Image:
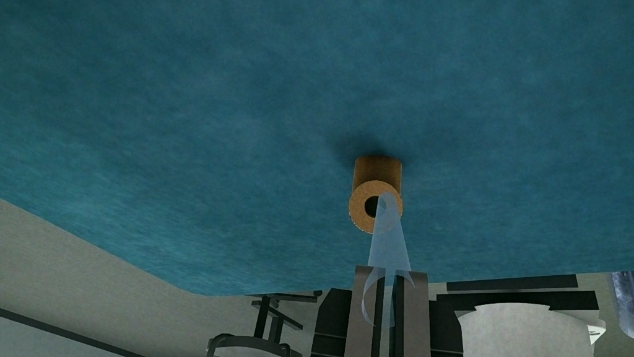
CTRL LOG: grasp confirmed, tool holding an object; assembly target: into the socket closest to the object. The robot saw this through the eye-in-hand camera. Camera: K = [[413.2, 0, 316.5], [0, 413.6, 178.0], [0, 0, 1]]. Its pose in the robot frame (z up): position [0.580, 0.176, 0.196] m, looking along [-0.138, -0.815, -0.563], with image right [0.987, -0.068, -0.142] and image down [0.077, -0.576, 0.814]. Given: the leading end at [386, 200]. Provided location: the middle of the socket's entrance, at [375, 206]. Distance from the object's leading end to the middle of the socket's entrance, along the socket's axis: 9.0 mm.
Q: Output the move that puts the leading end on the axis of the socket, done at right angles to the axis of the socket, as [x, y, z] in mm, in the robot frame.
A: [-6.8, -3.0, 4.3]

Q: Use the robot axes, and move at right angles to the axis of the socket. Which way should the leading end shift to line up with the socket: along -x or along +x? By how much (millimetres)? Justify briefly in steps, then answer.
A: Move right ≈ -7.2 mm, along [1.00, 0.04, -0.06]
Move toward the bottom of the picture ≈ 4.7 mm, along [0.08, -0.57, 0.82]
x: -7.2 × 1.0 + 4.7 × 0.08 = -6.8 mm
So: 6.8 mm -x

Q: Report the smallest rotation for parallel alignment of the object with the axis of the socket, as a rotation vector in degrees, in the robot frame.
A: [-4, 1, -1]

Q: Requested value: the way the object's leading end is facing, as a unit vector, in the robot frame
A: [0.02, -0.78, -0.63]

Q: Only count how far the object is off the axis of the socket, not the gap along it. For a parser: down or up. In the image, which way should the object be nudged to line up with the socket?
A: down

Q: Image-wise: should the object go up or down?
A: Down

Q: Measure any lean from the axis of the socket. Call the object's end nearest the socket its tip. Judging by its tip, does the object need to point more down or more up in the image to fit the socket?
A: down

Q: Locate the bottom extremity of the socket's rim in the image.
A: [375, 218]

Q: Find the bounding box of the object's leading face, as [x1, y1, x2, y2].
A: [378, 191, 395, 209]

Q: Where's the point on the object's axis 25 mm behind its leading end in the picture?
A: [387, 205]

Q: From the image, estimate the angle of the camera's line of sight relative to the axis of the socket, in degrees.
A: 3

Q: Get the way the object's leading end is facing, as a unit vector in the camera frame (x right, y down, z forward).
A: [0.16, -0.06, 0.98]

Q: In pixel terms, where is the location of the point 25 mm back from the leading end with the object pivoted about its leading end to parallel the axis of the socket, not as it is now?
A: [388, 202]

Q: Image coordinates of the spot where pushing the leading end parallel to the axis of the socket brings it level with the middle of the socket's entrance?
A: [386, 199]
